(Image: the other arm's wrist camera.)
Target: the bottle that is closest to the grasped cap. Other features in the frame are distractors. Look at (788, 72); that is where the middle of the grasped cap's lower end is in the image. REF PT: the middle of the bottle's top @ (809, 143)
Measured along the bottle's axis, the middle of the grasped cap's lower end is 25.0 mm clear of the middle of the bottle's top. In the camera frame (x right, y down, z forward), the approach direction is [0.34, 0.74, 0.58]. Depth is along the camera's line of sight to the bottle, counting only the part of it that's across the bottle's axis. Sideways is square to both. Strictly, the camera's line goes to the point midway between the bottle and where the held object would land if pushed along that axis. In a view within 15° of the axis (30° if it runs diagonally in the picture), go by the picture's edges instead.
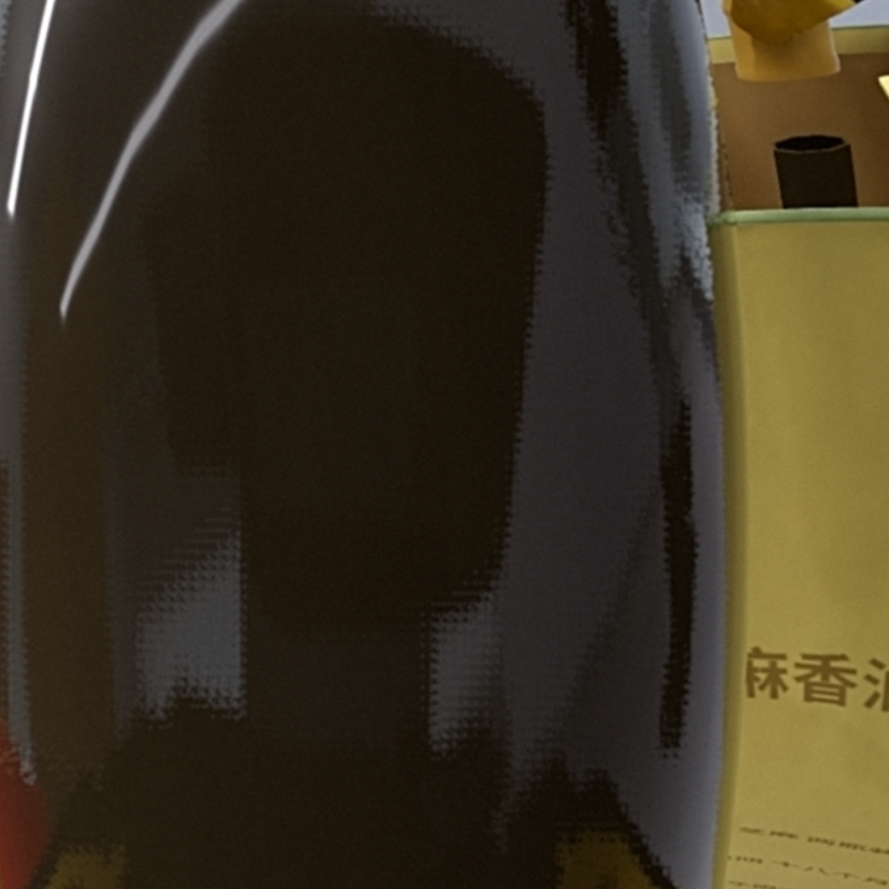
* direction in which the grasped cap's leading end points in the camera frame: [0.34, 0.72, 0.60]
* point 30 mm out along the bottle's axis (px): (793, 55)
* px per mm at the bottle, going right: 2.9
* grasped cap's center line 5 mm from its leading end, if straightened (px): (785, 57)
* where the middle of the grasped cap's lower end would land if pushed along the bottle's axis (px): (802, 145)
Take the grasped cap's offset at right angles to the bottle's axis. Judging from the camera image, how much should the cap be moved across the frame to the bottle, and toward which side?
2.6 mm toward the right
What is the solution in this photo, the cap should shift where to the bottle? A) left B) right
B
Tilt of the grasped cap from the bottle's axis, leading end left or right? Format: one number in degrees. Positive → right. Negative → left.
-1
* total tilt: 1 deg
